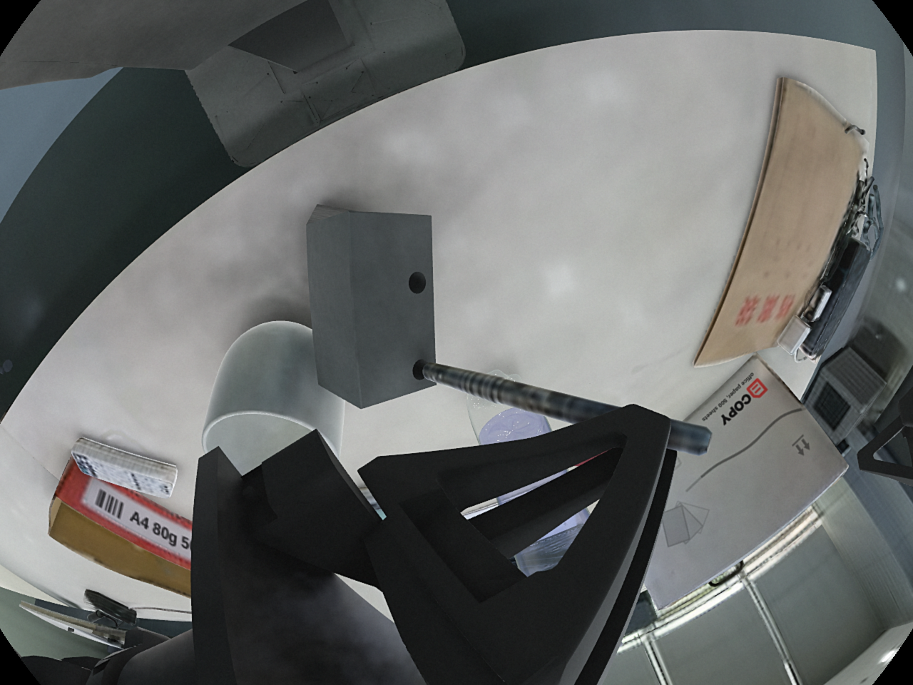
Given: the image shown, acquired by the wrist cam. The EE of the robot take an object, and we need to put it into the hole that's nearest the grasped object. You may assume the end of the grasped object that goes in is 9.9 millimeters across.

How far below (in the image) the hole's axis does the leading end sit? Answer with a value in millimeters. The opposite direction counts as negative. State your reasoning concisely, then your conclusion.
Leading end at (428, 370), hole at (420, 369)
Gap along the axis ≈ 5.2 mm
Pushed straight in, it lands at (421, 368)
Its miss has a component of 1.3 px up in the image
Scale that way ≈ 2.02 px/mm
Offset = 1.3 / 2.02 = 0.6 mm
Answer: -0.6

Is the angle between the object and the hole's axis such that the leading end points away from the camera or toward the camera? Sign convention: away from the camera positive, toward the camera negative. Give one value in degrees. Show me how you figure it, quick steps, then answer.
If it were straight, the object would be seen about 43° from end-on
It's seen about 38° from end-on
Its rear end leans 43 - 38 = 5° toward the camera, so its leading end points away from the camera
Answer: 5

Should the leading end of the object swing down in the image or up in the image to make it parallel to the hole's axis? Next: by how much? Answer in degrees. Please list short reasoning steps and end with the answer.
Leading end at (428, 370)
50 mm back along its center line: (505, 391)
If it were straight, that would be at (511, 394)
The difference has a component of 1.5 px up in the image
At about 2.56 px/mm, that's 1.5 / 2.56 = 0.6 mm
Its rear end leans asin(0.6 / 50) = 1° that way, so its leading end points down in the image
Answer: up, 1 degree

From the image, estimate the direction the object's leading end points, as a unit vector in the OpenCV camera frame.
[-0.65, -0.11, 0.75]
